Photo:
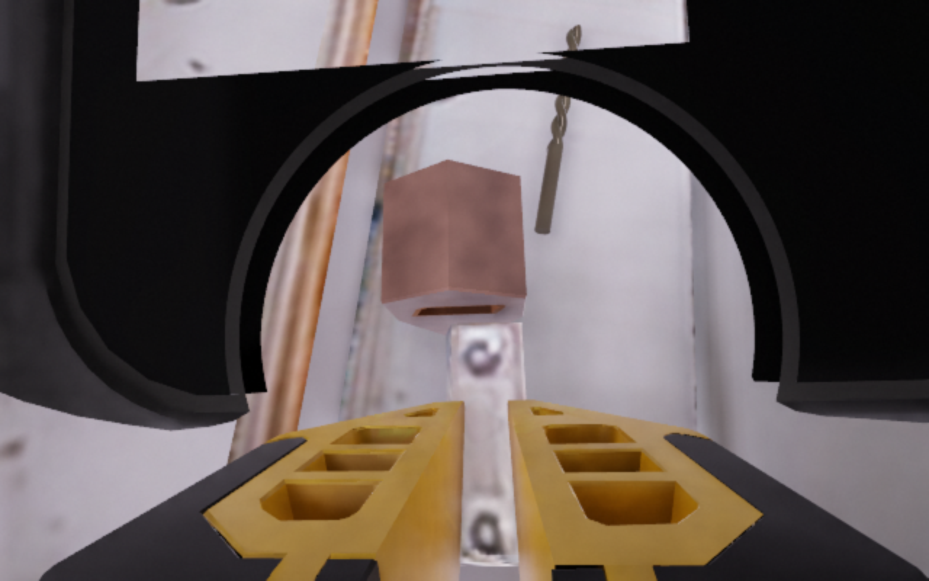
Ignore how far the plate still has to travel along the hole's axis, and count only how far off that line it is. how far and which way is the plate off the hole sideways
6 mm right

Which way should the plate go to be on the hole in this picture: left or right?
left

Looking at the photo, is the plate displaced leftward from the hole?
No

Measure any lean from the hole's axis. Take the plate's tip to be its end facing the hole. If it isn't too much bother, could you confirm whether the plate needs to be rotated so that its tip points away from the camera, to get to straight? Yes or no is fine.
No

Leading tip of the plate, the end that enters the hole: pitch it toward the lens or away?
Toward the lens

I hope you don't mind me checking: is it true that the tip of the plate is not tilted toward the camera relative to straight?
Yes
